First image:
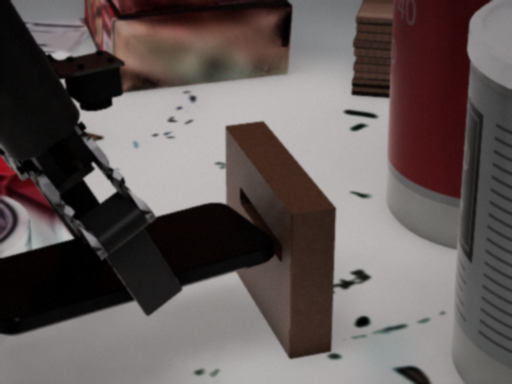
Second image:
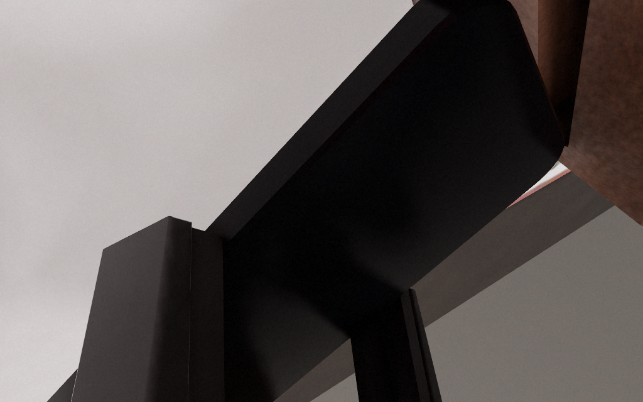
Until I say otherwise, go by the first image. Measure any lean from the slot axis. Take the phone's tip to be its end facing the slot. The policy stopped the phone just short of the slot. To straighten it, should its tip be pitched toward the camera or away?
Its tip should be pitched toward the camera.
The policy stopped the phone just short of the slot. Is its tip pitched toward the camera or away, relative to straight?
Its tip is pitched away from the camera.
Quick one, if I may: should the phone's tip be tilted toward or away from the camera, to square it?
Toward
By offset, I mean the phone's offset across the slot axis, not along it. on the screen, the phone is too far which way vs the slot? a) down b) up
a
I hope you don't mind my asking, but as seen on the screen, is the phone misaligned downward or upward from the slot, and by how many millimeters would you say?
Downward, 1.4 mm
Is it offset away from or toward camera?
Toward
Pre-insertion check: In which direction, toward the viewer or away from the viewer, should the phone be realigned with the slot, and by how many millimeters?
Away from the viewer, 1.4 mm
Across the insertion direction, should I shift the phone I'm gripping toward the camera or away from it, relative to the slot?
I should shift it away from the camera.
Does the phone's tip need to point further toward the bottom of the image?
Yes
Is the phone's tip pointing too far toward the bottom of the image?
No
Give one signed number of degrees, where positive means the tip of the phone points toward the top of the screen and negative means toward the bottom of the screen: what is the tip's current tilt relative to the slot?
6
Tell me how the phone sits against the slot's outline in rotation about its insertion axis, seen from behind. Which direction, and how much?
Counterclockwise, 5 degrees
